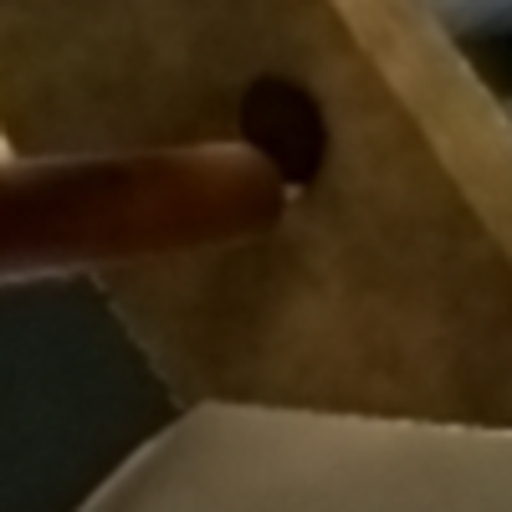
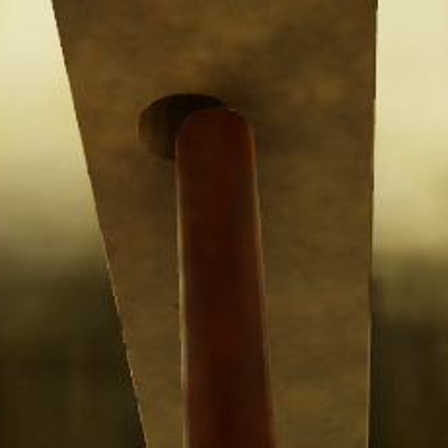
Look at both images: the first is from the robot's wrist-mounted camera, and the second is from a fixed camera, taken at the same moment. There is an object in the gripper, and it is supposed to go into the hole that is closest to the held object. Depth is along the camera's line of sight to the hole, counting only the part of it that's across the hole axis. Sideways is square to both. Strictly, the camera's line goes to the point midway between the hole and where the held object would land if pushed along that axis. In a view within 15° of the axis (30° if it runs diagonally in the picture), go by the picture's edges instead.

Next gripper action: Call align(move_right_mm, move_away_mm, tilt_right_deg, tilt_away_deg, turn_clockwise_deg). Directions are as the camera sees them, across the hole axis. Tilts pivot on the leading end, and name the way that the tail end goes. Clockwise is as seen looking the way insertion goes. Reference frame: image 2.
align(-2.9, 4.1, -3, -7, 0)
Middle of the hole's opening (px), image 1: (263, 135)
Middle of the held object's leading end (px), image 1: (248, 194)
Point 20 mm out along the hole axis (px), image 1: (186, 162)
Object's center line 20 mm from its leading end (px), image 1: (147, 208)
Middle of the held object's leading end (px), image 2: (214, 125)
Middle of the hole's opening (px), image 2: (188, 128)
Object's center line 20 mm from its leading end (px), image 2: (222, 282)
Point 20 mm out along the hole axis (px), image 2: (184, 270)
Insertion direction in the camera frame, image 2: [-0.14, -0.69, 0.71]
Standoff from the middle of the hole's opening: 3 mm
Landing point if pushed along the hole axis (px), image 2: (214, 105)
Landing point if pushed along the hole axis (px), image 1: (259, 190)
